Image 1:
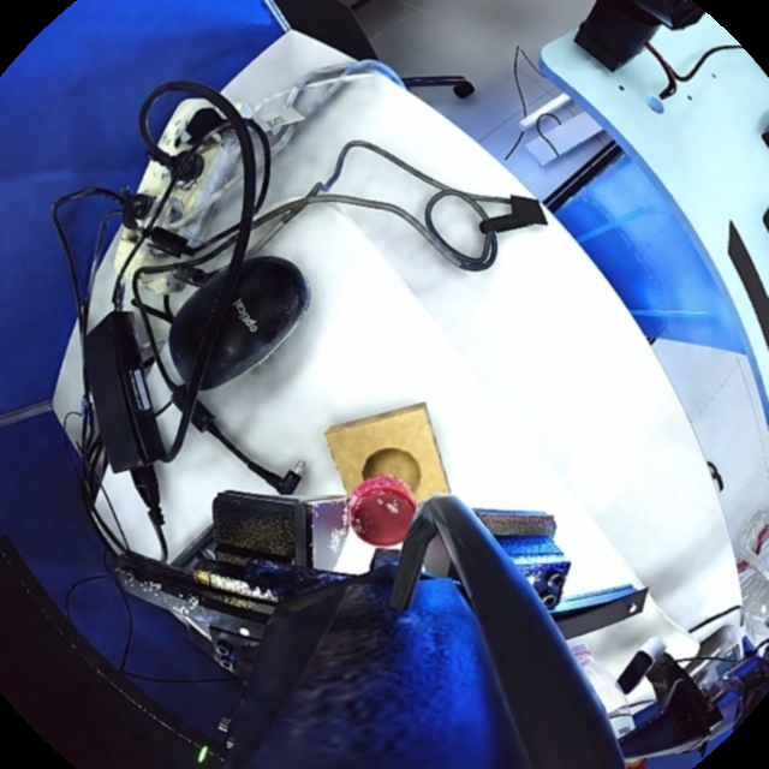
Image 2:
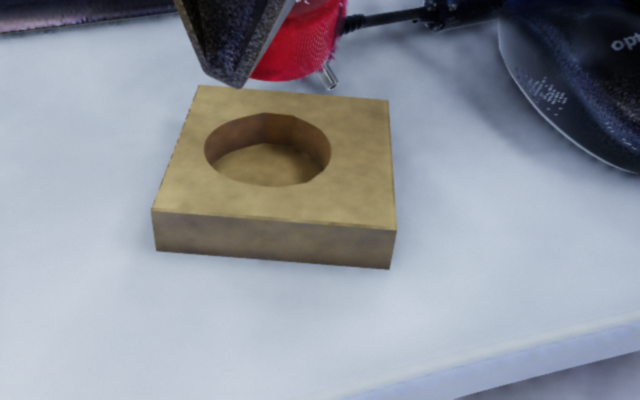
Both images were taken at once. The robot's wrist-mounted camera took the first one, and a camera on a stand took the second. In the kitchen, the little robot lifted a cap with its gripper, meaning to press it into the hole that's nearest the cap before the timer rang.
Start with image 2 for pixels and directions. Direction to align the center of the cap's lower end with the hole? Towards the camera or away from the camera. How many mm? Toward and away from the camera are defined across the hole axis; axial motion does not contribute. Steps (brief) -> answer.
Image 2: leading end at [271, 42], hole at [269, 147]
Image 1: leading end at [382, 503], hole at [391, 475]
Let g be the gap along the axis, d the offset away from image 2's camera, and s the offset to the right in image 2
s ≈ 0.0 mm
In image 2 it looks 26.0 mm out along the axis: 0.81 g + 0.58 d = 26.0
In image 1 it looks -0.4 mm across the axis (right is positive): -0.8 d - 0.6 s = -0.4
Solving: g = 31.7 mm, d = 0.5 mm
=> towards, 0.5 mm
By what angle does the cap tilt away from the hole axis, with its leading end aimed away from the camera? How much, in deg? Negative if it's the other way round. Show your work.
Leading end at [271, 42]
10 mm back along its center line: [276, 8]
If it were straight, that would be at [272, 4]
The difference has a component of 3.5 px towards the camera
At about 1.74 px/mm, that's 3.5 / 1.74 = 2.0 mm
Its back end leans asin(2.0 / 10) = 12° that way, so its leading end points away from the camera
=> +12
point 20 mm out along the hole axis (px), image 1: [386, 491]
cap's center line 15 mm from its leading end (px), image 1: [382, 515]
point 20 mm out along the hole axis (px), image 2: [271, 84]
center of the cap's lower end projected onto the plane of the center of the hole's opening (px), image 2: [269, 146]
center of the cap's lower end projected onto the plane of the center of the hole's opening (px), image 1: [390, 475]
